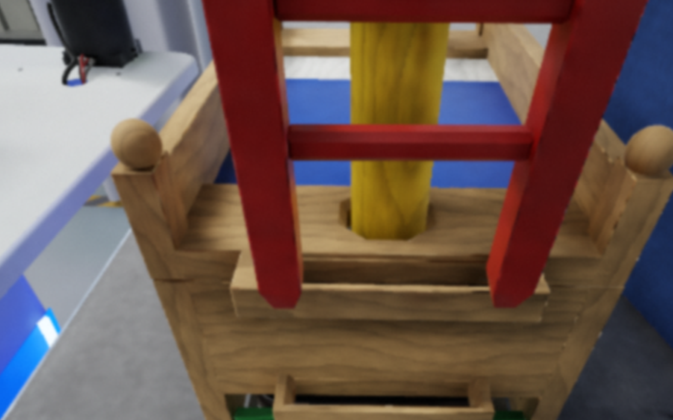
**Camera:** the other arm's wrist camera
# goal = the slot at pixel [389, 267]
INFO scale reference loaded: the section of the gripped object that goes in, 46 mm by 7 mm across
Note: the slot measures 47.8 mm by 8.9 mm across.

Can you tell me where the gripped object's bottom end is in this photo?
[394, 301]
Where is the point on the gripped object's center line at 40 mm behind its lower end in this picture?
[417, 50]
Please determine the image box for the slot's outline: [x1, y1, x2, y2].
[264, 251, 516, 285]
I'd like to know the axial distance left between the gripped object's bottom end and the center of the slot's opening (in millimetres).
2.8 mm
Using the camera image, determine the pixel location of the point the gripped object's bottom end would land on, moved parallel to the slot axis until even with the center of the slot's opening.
[393, 313]
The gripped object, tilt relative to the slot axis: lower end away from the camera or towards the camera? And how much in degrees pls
Away, 3.0°
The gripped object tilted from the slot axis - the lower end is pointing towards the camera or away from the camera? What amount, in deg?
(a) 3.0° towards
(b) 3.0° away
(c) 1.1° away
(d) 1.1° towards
b
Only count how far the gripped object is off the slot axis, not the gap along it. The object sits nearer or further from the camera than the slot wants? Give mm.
Nearer, 13.6 mm.
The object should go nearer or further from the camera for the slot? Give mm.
Further, 13.6 mm.
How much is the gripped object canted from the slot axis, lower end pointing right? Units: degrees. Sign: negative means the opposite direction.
-0.6
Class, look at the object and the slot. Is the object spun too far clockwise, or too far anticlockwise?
anticlockwise
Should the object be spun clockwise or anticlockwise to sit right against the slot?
clockwise
